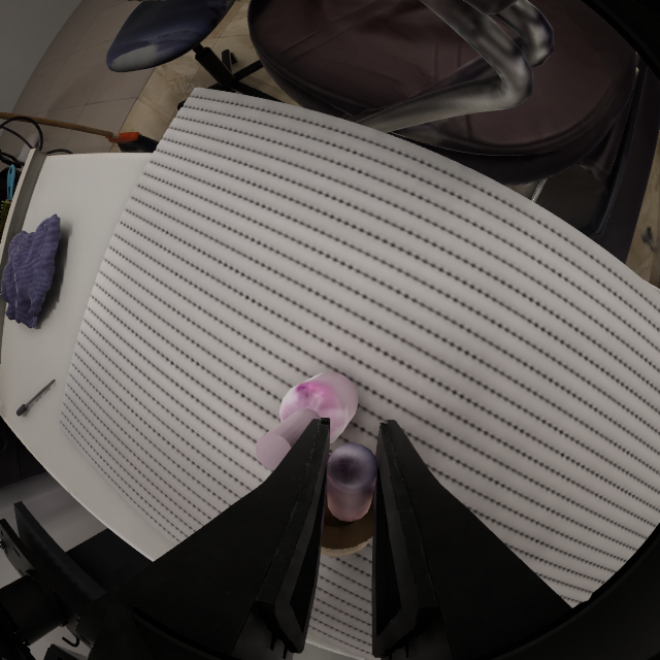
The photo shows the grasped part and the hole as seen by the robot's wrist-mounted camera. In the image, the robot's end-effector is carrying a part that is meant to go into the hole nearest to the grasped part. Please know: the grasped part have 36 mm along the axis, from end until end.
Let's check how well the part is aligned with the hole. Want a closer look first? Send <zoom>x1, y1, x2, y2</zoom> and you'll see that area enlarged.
<zoom>310, 440, 430, 560</zoom>
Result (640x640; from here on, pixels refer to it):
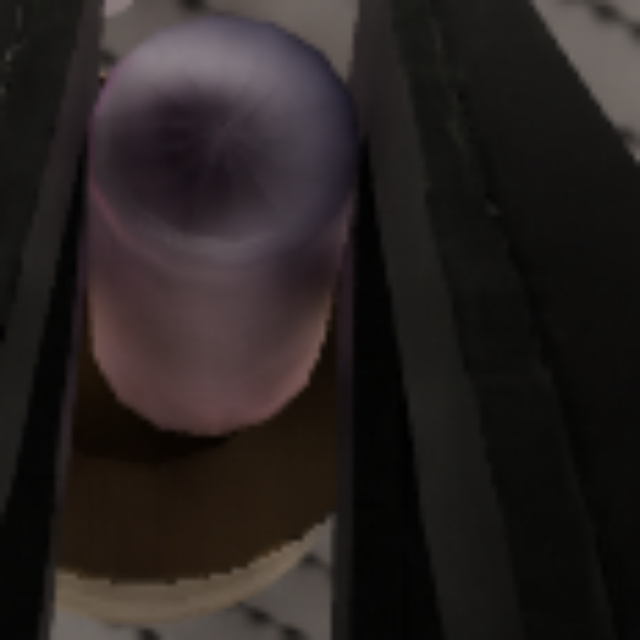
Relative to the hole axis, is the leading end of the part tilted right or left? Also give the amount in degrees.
1 degree right
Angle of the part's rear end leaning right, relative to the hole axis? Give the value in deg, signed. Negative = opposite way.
-1
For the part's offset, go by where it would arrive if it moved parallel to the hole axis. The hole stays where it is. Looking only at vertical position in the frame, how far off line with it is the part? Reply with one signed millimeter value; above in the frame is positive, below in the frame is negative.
-1 mm
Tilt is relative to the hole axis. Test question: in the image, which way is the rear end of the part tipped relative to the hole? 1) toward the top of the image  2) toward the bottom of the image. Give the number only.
1
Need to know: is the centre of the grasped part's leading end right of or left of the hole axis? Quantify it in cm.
0.4 cm right
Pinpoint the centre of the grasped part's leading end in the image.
(206, 327)
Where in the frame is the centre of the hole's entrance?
(144, 316)
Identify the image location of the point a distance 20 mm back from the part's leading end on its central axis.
(215, 234)
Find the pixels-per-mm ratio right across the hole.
15.1
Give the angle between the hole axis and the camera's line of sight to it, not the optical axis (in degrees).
14
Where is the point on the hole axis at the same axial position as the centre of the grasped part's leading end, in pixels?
(144, 313)
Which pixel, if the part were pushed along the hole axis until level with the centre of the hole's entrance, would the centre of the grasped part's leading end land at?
(206, 331)
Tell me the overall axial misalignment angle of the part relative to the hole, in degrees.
2
